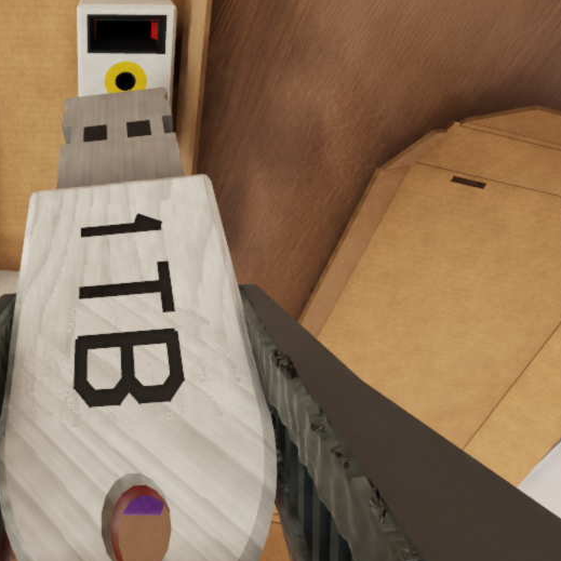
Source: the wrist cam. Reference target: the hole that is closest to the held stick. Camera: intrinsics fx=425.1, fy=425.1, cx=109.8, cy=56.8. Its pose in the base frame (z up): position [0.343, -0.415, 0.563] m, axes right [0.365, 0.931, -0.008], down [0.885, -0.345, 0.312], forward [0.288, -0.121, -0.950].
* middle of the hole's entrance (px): (126, 34)
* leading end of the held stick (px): (116, 104)
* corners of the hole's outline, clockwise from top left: (90, 17), (163, 18), (161, 50), (90, 49)
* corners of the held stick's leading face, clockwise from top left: (64, 96), (165, 84), (167, 111), (71, 122)
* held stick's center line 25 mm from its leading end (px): (120, 163)
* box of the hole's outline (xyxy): [90, 17, 163, 50]
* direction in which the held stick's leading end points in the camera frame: [-0.03, -0.61, 0.79]
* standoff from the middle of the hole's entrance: 91.3 mm
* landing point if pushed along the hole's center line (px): (115, 34)
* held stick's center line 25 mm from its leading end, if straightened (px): (117, 140)
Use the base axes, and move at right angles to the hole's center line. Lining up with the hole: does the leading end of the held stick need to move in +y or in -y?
+y
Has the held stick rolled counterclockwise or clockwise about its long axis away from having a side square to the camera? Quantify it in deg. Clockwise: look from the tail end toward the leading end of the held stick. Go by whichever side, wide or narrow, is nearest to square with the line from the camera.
4° counterclockwise
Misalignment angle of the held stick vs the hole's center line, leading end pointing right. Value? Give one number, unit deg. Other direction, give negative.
-1
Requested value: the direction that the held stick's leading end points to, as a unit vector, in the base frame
[-0.32, 0.09, -0.94]
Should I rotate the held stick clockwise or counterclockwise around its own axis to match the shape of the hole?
clockwise
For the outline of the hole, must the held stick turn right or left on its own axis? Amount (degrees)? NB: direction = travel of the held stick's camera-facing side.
8° right
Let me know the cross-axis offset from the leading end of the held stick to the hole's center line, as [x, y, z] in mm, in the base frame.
[2.2, 5.4, 0.0]
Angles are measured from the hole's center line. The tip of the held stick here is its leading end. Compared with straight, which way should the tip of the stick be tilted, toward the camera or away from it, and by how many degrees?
Away from the camera, 20°
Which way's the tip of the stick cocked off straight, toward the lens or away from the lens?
Toward
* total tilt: 20°
